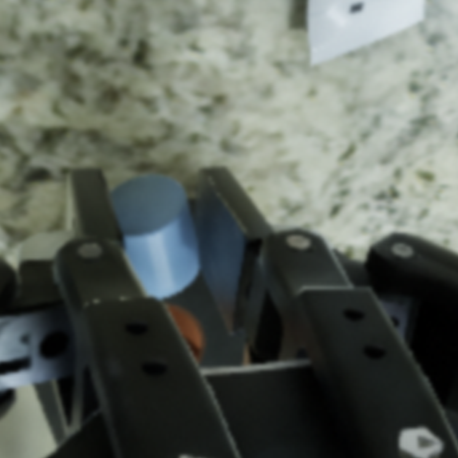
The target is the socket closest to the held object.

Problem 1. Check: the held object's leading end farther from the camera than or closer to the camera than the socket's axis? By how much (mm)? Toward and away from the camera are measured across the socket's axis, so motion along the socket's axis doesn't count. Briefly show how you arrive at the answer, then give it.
Leading end at x=157, y=266, socket at x=155, y=345
Gap along the axis ≈ 17.1 mm
Pushed straight in, it lands at x=165, y=307
Its miss has a component of 34.7 px farther from the camera
Scale that way ≈ 3.35 px/mm
Offset = 34.7 / 3.35 = 10.4 mm
=> Farther, 10.4 mm
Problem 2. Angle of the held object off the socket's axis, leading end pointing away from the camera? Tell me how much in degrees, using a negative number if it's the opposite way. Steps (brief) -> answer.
Leading end at x=157, y=266
10 mm back along its center line: x=149, y=235
If it were straight, that would be at x=151, y=239
The difference has a component of 4.3 px farther from the camera
At about 3.4 px/mm, that's 4.3 / 3.4 = 1.3 mm
Its rear end leans asin(1.3 / 10) = 7° that way, so its leading end points closer to the camera
=> -7
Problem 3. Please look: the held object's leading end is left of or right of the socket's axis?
Right
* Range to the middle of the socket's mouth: 18.9 cm
